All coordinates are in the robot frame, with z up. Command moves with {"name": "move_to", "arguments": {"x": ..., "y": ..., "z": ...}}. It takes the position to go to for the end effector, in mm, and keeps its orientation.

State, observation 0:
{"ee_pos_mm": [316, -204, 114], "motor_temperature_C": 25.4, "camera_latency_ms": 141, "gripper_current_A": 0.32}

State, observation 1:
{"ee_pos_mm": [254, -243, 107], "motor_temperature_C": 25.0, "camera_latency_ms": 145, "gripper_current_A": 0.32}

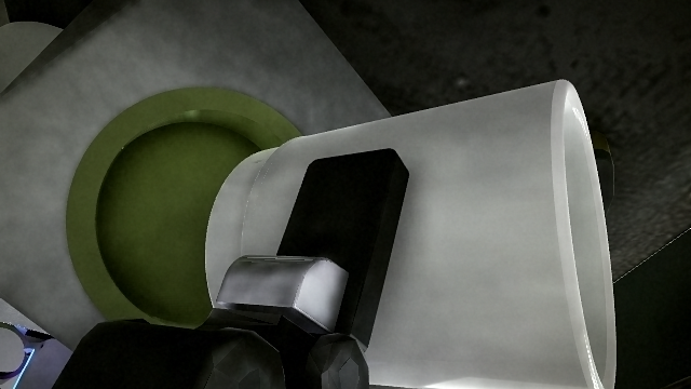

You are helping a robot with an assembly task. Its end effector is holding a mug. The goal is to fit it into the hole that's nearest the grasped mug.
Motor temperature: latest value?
25.0 C
